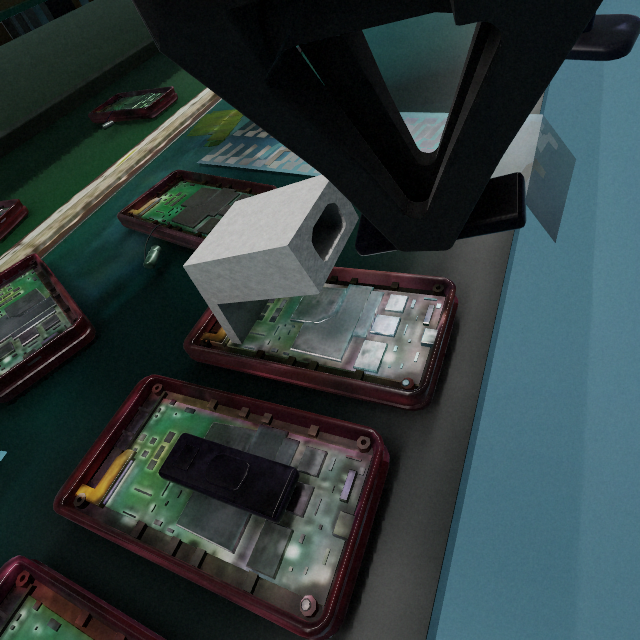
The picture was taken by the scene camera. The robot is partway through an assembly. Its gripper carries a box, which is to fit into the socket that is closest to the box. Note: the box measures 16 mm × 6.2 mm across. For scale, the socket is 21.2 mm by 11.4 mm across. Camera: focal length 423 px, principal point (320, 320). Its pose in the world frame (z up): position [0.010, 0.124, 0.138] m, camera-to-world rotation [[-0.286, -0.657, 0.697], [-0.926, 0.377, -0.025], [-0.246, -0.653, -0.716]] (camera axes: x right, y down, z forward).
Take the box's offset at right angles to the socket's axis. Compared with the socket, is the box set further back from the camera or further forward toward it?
Further forward

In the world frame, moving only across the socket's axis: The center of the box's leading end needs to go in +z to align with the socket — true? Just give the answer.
Yes

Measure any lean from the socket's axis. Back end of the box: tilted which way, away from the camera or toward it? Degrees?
Away from the camera, 6.1°

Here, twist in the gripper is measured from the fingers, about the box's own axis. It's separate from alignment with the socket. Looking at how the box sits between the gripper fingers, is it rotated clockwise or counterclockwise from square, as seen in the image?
Counterclockwise

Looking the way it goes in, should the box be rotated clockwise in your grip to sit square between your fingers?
Yes

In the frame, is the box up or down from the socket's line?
It's down from the line in the frame.

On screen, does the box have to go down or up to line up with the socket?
Up

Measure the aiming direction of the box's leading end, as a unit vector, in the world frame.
[0.55, 0.80, -0.22]

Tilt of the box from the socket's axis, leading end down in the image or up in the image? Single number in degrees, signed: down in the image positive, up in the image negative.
0.6

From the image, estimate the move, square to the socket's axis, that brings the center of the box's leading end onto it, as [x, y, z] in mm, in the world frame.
[2.2, -1.2, 1.8]

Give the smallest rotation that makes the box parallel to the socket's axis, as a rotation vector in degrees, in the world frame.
[-3, 1, -5]

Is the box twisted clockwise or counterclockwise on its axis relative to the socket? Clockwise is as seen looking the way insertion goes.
Counterclockwise

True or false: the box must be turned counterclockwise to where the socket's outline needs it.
False

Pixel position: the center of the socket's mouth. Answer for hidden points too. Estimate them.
(328, 229)

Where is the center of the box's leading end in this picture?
(360, 232)

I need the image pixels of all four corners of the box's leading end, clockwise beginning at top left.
(360, 207), (367, 219), (359, 258), (351, 247)

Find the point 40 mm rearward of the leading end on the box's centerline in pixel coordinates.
(499, 203)

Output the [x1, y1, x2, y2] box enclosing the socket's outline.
[311, 202, 345, 261]

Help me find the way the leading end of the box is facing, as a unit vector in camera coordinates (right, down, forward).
[-0.85, 0.08, 0.52]

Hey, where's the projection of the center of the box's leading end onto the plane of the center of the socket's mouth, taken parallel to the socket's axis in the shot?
(328, 239)
